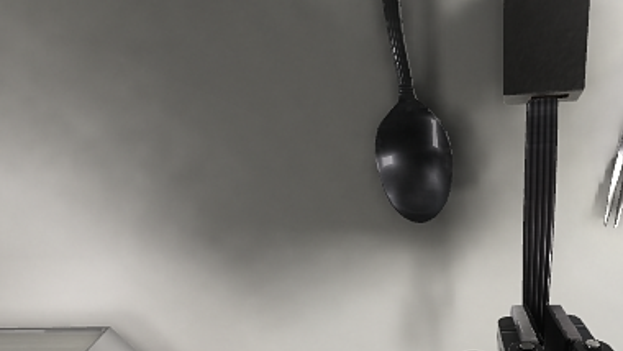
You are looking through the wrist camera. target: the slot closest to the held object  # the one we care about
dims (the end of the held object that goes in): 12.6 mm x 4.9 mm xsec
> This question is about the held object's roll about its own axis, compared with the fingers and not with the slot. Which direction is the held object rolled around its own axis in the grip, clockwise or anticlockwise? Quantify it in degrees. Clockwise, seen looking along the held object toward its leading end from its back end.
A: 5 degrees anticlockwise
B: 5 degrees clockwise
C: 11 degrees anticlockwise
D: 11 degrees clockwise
C

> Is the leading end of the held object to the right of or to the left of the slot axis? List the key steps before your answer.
Leading end at [542, 99], slot at [549, 97]
Gap along the axis ≈ 1.3 mm
Pushed straight in, it lands at [542, 95]
Its miss has a component of 7.4 px to the left
Scale that way ≈ 2.66 px/mm
Offset = 7.4 / 2.66 = 2.8 mm
So: left

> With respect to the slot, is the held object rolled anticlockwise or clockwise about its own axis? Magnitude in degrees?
anticlockwise, 3 degrees

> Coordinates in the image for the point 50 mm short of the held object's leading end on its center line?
[537, 232]

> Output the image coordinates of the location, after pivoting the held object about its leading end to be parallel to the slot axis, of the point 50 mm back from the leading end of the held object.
[538, 232]

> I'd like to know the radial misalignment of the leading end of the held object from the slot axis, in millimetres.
4.0 mm
